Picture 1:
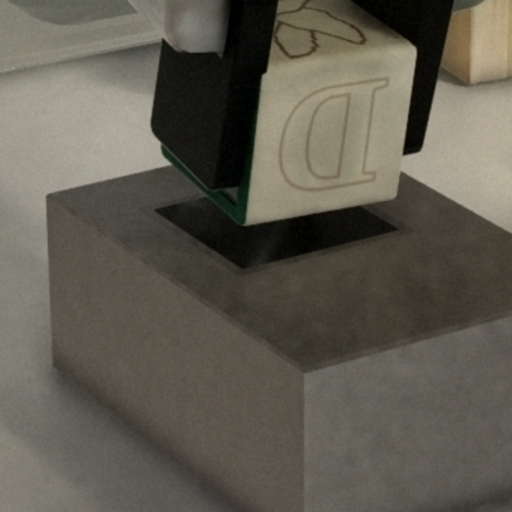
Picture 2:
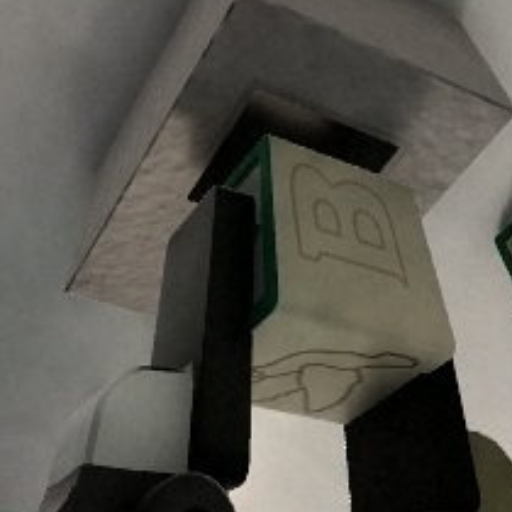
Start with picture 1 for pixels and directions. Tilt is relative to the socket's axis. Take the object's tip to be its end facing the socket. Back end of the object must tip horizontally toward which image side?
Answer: Left
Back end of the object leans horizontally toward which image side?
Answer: Right
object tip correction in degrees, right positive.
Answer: 6
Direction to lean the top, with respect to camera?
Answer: Away from the camera.
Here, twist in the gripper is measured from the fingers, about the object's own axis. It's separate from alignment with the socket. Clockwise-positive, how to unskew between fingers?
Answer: -2°
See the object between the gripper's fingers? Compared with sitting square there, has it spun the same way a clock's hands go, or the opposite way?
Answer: It has spun the same way as a clock's hands, by 2°.
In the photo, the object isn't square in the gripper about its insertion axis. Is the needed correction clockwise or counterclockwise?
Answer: Counterclockwise
